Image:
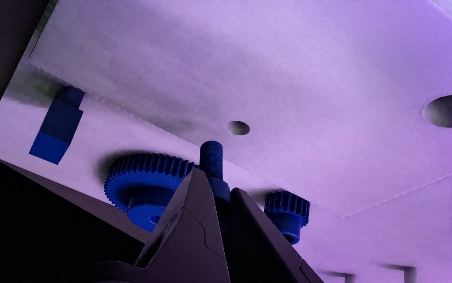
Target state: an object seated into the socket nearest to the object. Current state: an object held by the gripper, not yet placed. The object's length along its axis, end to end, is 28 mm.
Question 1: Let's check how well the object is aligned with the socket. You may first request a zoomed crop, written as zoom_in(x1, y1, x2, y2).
zoom_in(170, 80, 290, 200)
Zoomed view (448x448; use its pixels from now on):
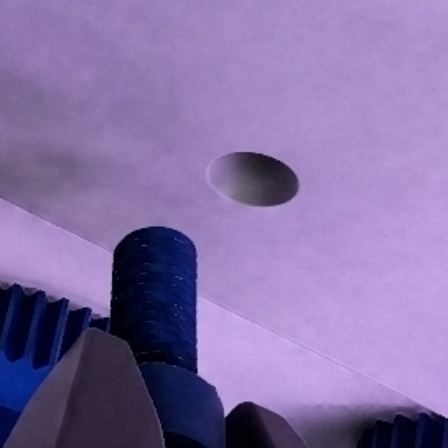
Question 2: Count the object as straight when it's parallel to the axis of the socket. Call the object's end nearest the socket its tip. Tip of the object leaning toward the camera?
No
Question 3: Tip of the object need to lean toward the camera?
Yes
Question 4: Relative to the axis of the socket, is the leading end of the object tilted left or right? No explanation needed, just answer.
Left
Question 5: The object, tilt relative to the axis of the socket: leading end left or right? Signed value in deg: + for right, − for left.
-7
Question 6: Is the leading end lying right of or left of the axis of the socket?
Left
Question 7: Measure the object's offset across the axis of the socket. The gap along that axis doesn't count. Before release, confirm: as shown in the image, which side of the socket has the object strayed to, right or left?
Left
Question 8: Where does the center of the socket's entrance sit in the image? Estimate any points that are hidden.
(252, 180)
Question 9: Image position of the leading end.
(155, 256)
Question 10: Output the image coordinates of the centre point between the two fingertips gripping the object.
(171, 398)
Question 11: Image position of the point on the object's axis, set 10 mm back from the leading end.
(153, 330)
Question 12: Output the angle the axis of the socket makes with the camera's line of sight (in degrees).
55
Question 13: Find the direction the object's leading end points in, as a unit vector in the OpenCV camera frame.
[0.00, -0.67, 0.74]
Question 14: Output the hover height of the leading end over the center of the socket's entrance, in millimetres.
11
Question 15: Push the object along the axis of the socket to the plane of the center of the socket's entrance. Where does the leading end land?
(175, 163)
